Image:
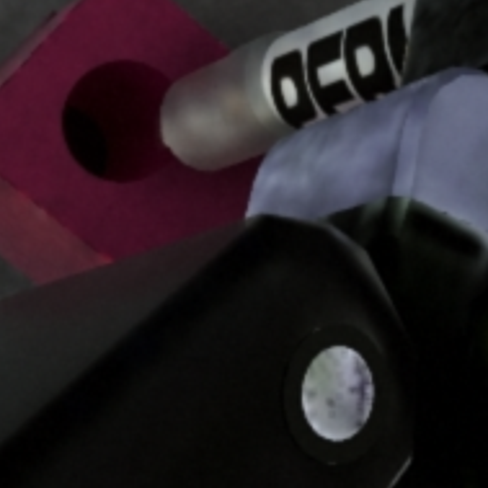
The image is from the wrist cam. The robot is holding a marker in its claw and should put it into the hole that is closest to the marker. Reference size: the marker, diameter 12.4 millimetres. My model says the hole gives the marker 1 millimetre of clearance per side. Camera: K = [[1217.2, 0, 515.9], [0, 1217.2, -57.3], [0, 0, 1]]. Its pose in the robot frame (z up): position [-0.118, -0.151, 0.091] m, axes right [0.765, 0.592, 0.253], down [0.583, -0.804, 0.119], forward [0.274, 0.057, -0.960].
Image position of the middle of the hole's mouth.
(125, 120)
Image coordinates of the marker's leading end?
(167, 136)
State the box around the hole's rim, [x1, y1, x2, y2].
[62, 60, 185, 182]
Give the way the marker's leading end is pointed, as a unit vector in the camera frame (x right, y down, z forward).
[-0.73, 0.32, 0.60]
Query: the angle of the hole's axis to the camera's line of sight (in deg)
17°
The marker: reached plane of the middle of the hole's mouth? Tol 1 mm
Yes
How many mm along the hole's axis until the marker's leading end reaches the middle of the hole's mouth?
0 mm
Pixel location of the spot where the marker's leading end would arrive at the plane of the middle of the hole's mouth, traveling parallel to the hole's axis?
(167, 136)
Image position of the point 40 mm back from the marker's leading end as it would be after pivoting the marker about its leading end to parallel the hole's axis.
(300, 80)
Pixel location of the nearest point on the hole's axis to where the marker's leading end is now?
(125, 120)
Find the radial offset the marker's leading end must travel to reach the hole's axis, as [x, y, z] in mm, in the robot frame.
[-5.2, -0.9, 0.7]
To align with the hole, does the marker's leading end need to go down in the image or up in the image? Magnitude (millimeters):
Up, 4 mm
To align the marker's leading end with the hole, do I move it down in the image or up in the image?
Up
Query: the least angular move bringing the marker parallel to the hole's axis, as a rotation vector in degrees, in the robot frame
[13, -9, 4]
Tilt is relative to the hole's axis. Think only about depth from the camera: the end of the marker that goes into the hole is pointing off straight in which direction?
Toward the camera
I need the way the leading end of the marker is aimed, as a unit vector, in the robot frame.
[-0.21, -0.66, -0.73]
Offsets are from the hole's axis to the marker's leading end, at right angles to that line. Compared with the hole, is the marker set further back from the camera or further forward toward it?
Further back
